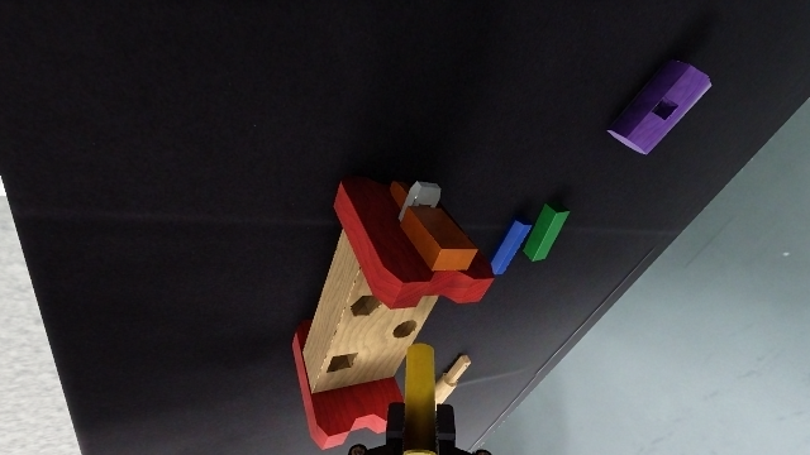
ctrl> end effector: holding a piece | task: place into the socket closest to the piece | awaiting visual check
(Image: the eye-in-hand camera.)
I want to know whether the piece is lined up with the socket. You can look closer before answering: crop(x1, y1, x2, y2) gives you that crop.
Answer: crop(350, 280, 520, 450)
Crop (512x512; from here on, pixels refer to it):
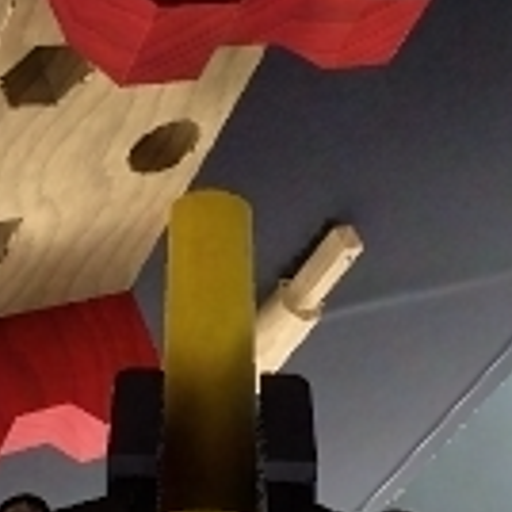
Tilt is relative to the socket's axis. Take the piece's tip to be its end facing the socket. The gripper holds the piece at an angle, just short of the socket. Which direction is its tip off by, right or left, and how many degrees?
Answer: Right, 24 degrees
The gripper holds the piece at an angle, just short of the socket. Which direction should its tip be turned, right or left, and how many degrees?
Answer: Left, 24 degrees
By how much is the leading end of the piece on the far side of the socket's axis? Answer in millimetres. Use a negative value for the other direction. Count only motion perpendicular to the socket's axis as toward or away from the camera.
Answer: -1.3
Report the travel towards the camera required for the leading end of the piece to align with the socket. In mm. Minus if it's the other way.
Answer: -1.3
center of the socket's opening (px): (165, 147)
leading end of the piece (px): (210, 206)
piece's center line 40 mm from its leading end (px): (209, 434)
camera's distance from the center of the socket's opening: 22.4 cm
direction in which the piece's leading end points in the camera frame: [0.04, -0.67, 0.74]
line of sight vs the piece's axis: 61°
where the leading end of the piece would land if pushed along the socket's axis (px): (176, 137)
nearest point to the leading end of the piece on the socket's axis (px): (198, 216)
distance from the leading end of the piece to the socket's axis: 3.1 mm
